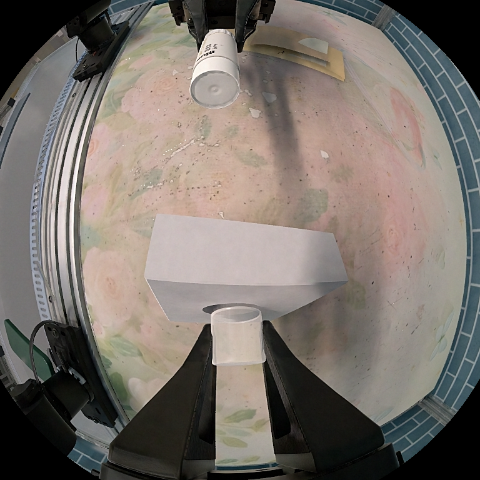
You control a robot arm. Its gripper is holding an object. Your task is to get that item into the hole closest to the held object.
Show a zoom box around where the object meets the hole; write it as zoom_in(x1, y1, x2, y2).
zoom_in(180, 270, 300, 390)
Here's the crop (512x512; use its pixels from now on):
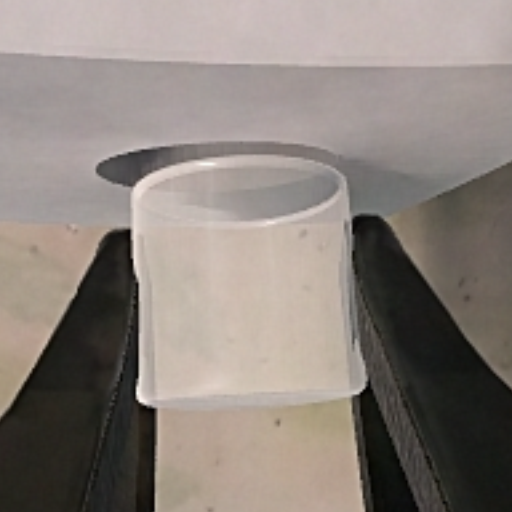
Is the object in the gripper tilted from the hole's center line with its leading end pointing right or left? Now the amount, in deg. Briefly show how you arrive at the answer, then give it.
Leading end at (239, 192)
20 mm back along its center line: (249, 356)
If it were straight, that would be at (250, 357)
The difference has a component of 1.1 px left
At about 8.95 px/mm, that's 1.1 / 8.95 = 0.1 mm
Its tail end leans asin(0.1 / 20) = 0° that way
So: 0°
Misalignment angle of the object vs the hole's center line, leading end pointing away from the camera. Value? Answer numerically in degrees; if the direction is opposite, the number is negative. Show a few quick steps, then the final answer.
If it were straight, the object would be seen about 80° from end-on
It's seen about 71° from end-on
Its tail end leans 80 - 71 = 9° closer to the camera, so its leading end points farther from the camera
So: 9
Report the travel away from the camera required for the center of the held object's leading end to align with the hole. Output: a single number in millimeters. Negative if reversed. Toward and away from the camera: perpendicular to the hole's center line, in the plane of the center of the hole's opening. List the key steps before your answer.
Leading end at (239, 192), hole at (216, 170)
Gap along the axis ≈ 2.4 mm
Pushed straight in, it lands at (238, 173)
Its miss has a component of 4.1 px farther from the camera
Scale that way ≈ 1.66 px/mm
Offset = 4.1 / 1.66 = 2.5 mm
So: -2.5
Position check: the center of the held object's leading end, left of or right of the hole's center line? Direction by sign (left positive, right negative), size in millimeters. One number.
-2.5
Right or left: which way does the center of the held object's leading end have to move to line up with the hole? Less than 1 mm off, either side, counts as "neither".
Left
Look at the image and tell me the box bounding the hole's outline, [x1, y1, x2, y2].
[95, 141, 338, 192]
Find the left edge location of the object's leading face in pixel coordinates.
(132, 196)
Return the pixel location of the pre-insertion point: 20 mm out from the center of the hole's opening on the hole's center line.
(226, 338)
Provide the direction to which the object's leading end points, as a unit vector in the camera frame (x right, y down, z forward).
[-0.06, -0.75, 0.66]
